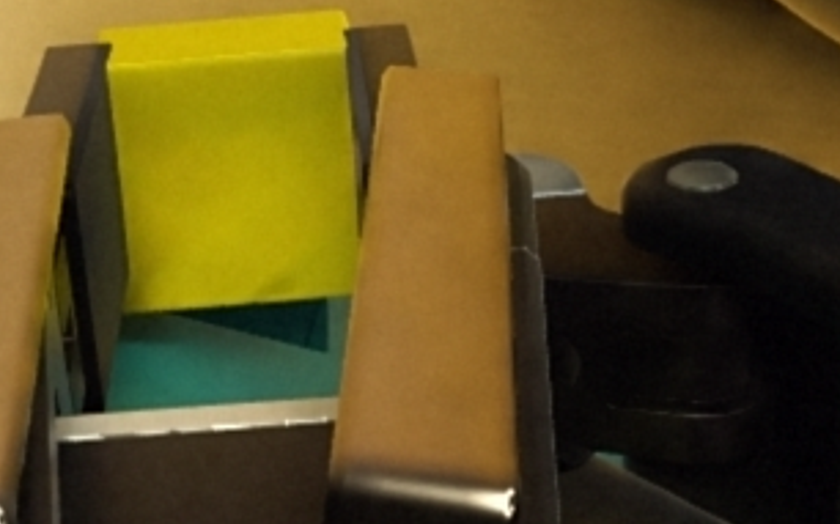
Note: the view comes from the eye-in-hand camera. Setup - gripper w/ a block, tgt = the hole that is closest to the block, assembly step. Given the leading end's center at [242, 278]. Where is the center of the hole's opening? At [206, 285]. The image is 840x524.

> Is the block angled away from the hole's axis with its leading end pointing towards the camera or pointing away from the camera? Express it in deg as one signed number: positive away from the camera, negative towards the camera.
-2

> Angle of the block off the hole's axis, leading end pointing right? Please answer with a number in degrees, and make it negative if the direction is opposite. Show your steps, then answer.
Leading end at [242, 278]
20 mm back along its center line: [225, 94]
If it were straight, that would be at [295, 106]
The difference has a component of 69.7 px left
At about 9.98 px/mm, that's 69.7 / 9.98 = 7.0 mm
Its rear end leans asin(7.0 / 20) = 20° that way, so its leading end points right
Answer: 20

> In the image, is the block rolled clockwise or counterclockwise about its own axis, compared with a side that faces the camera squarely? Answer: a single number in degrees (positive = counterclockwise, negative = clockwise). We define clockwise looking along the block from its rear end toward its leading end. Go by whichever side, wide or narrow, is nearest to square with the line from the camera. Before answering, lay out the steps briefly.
Across its leading end, its midline runs from [120, 288] to [365, 268]
Square to the camera, that would run from [120, 289] to [364, 267]
So it's rolled about 2° clockwise
Answer: -2

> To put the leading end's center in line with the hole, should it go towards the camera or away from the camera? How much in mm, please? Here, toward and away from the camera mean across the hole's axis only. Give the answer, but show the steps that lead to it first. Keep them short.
Leading end at [242, 278], hole at [206, 285]
Gap along the axis ≈ 7.4 mm
Pushed straight in, it lands at [224, 338]
Its miss has a component of 46.2 px towards the camera
Scale that way ≈ 4.19 px/mm
Offset = 46.2 / 4.19 = 11.0 mm
Answer: Away, 11.0 mm

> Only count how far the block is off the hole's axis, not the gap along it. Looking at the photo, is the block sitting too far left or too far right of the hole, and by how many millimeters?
Too far right, 3.6 mm

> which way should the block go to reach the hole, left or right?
left
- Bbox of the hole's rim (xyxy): [72, 220, 328, 354]
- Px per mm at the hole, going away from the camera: 4.0
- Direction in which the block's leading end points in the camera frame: [0.08, 0.93, 0.35]
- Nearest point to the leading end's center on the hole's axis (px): [223, 226]
